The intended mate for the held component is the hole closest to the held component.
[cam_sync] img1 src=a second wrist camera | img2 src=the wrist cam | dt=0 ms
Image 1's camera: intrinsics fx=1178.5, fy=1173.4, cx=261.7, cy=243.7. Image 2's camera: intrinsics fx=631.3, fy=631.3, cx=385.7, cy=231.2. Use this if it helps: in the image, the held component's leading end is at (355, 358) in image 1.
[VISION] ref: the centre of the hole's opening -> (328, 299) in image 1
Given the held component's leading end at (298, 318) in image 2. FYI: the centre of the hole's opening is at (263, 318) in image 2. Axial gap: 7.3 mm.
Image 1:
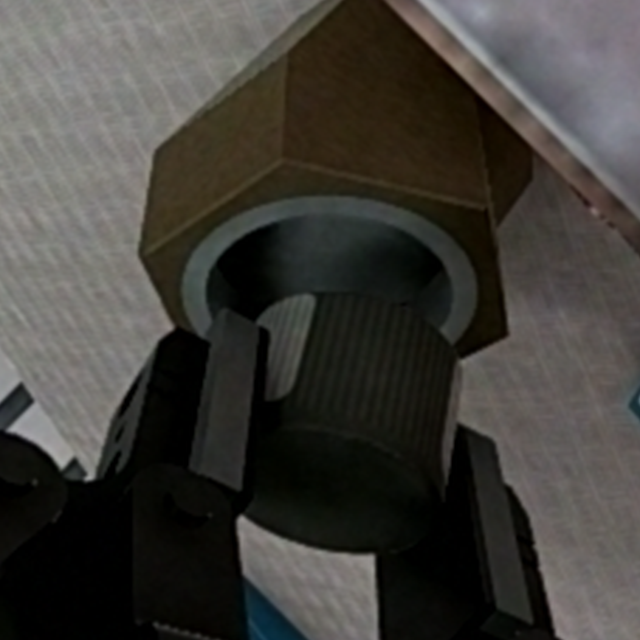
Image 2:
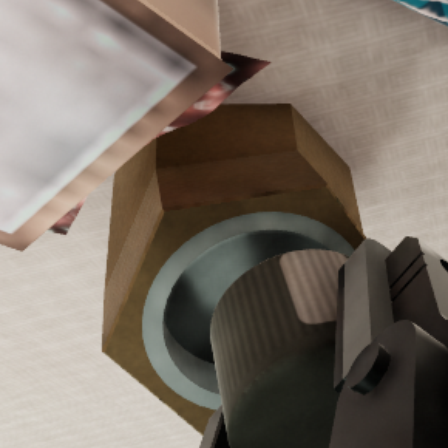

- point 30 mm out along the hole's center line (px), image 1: (326, 480)
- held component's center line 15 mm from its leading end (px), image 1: (334, 446)
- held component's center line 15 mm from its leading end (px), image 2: (319, 379)
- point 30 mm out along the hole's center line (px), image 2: (303, 419)
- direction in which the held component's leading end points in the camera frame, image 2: [-0.33, -0.55, 0.77]
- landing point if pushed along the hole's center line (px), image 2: (289, 299)
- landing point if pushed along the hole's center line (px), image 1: (354, 319)

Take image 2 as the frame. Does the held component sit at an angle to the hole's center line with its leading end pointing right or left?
right

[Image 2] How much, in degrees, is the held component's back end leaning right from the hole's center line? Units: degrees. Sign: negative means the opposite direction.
-4.3

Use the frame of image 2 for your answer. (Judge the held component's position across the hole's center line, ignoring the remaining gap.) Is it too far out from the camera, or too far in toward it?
Too far in toward the camera, 1 mm.

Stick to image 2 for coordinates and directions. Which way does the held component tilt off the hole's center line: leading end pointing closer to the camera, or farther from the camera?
closer

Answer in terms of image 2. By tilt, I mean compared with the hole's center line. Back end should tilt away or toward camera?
toward

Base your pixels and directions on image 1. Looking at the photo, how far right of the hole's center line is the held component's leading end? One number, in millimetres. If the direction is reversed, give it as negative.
4

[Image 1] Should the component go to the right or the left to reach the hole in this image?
The left
